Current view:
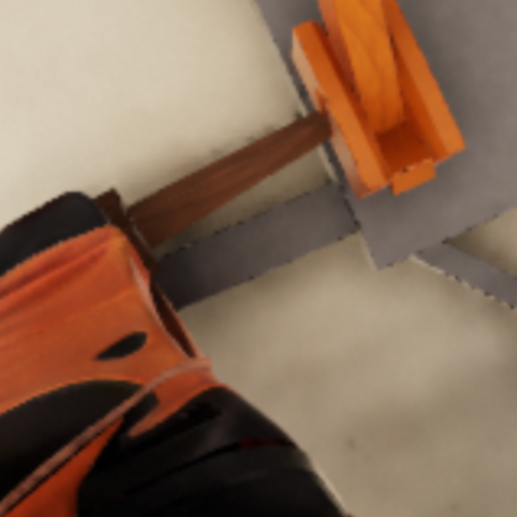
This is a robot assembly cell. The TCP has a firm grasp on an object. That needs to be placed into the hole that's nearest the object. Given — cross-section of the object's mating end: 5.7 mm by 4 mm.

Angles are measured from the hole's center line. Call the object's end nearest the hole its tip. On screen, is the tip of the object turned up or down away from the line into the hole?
up

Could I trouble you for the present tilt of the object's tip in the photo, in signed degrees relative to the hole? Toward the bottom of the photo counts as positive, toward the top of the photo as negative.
-5°

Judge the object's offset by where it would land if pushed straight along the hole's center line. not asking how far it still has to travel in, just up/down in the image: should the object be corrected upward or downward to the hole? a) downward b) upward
b

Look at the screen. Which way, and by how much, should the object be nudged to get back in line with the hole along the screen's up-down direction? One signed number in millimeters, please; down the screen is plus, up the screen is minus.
-2.5 mm
